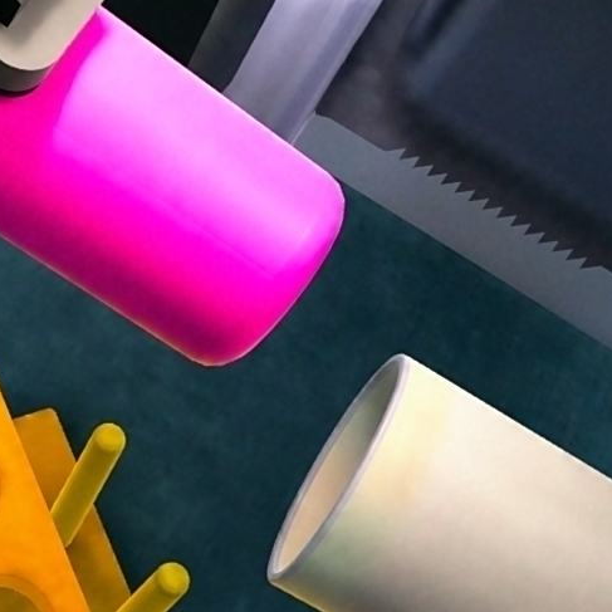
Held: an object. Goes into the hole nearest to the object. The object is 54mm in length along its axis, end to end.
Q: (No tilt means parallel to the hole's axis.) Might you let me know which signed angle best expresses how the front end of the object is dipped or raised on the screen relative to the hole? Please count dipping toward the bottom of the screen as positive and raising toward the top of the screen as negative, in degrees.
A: +5°
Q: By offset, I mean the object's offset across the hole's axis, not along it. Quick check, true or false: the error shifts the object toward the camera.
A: True
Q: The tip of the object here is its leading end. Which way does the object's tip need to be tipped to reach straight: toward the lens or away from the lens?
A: Toward the lens, by 7°.
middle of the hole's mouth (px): x=334, y=465
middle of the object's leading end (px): x=287, y=285
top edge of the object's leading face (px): x=348, y=201
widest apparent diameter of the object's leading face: 210 px
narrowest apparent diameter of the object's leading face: 39 px
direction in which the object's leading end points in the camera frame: [0.80, 0.59, 0.08]
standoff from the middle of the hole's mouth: 18.9 mm
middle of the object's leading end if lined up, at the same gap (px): x=216, y=393
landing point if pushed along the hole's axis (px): x=412, y=361
